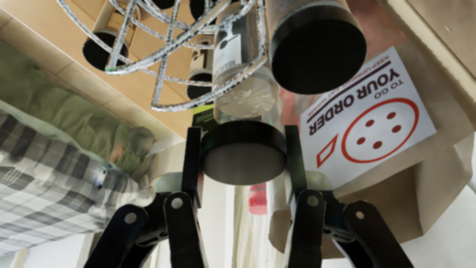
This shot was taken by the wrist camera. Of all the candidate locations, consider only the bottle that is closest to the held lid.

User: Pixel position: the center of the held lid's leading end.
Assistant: [243, 146]

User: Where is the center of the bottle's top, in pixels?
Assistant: [246, 99]

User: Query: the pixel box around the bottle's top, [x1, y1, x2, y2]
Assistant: [216, 76, 276, 118]

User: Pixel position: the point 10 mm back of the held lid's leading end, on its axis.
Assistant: [243, 162]

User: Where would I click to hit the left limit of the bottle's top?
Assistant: [216, 100]

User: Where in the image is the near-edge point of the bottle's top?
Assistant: [245, 76]

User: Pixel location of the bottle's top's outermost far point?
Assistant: [246, 118]

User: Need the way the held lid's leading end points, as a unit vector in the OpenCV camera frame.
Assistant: [-0.01, -0.80, 0.60]

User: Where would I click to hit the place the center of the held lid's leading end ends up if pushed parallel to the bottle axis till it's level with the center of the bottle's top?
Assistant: [241, 96]

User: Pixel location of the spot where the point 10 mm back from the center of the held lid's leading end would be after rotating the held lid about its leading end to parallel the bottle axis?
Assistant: [243, 162]

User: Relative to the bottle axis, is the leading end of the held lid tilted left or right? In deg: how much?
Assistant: 0 degrees

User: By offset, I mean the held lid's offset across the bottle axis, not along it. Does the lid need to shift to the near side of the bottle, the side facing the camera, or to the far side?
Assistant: far

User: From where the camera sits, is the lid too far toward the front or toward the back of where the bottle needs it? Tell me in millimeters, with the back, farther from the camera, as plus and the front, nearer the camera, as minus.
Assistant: -2.9 mm

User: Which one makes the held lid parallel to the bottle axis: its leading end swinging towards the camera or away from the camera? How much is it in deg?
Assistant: 0 degrees

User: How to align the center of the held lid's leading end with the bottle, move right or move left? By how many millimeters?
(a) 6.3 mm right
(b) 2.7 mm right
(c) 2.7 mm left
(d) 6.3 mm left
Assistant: b

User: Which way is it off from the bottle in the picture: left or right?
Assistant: Left
